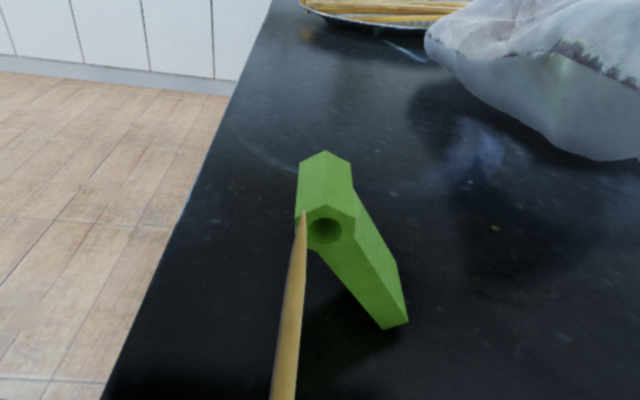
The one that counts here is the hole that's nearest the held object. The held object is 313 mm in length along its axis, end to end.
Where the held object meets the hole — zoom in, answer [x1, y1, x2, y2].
[220, 140, 380, 300]
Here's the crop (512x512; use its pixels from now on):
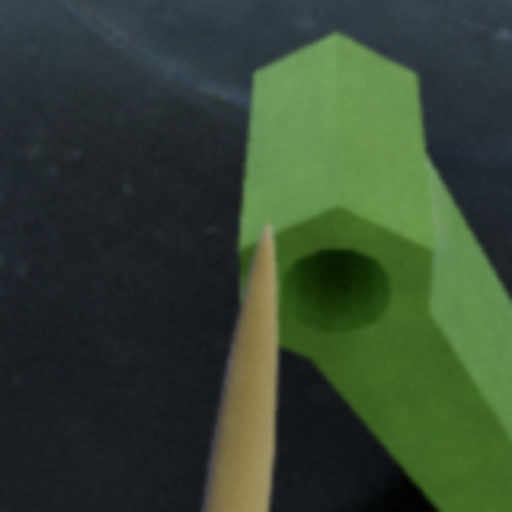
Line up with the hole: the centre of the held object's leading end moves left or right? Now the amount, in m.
0.0058 m right
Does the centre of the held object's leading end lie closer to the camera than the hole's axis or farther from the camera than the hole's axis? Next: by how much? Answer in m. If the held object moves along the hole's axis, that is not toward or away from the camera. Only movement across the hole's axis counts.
0.0080 m closer
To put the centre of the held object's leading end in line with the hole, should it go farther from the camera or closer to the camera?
farther
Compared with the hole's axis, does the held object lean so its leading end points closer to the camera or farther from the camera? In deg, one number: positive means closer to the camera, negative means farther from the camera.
4
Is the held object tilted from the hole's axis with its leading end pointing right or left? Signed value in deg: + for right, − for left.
1
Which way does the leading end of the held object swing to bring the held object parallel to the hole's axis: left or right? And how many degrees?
1° left
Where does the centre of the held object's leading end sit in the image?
[267, 227]
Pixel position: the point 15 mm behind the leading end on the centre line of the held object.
[254, 369]
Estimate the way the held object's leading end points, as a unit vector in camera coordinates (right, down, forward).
[0.03, -0.65, 0.76]
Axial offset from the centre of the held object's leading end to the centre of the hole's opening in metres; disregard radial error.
0.0014 m
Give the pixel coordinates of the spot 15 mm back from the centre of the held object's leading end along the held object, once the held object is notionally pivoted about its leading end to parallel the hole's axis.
[259, 360]
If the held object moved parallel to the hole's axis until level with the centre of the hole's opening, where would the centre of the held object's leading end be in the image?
[268, 216]
